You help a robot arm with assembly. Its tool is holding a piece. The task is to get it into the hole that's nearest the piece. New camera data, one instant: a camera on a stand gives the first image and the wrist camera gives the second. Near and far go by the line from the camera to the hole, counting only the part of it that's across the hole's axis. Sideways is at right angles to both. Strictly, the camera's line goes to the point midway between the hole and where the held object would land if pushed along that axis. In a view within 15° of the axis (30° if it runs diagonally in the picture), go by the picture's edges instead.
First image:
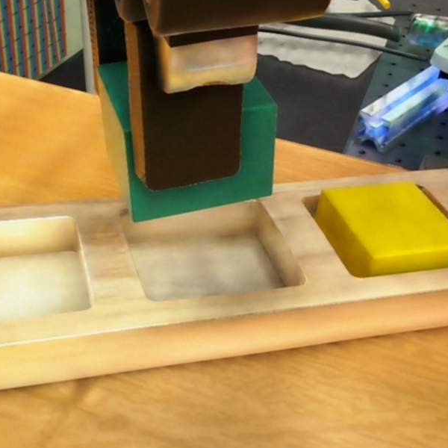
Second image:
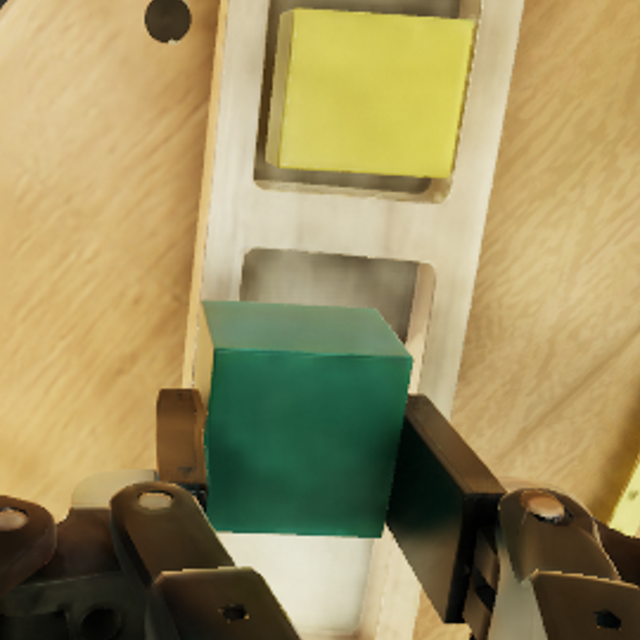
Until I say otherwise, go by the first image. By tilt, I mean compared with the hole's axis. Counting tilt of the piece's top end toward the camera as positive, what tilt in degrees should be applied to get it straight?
-4°
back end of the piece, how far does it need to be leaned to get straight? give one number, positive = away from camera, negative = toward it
+4°
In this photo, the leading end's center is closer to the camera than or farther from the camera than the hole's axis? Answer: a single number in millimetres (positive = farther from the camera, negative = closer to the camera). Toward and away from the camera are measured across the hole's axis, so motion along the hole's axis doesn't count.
9.7
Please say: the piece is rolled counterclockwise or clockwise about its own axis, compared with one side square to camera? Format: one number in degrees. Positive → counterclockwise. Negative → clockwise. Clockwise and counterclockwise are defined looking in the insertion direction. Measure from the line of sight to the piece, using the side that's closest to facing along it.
14
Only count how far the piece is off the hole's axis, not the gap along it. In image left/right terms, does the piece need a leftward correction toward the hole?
No
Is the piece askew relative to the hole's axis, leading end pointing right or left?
right
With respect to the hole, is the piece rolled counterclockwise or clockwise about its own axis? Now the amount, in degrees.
counterclockwise, 1 deg
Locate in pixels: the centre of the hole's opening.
[209, 246]
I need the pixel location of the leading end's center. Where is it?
[186, 173]
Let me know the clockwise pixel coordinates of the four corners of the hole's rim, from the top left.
[117, 211], [260, 199], [310, 284], [147, 303]
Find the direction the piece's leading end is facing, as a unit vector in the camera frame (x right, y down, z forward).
[0.02, 0.72, 0.70]
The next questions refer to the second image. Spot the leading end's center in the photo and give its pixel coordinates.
[278, 388]
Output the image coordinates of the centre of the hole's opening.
[328, 352]
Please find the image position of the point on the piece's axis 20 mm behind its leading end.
[298, 438]
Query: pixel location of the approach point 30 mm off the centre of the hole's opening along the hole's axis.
[361, 401]
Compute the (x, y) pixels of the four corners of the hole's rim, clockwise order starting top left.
[244, 246], [439, 262], [406, 451], [222, 437]
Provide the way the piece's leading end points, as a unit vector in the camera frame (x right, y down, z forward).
[-0.03, -0.38, 0.92]
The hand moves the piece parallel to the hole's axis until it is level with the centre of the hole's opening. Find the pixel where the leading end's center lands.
[269, 366]
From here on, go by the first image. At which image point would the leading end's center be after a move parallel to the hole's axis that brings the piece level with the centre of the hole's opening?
[183, 222]
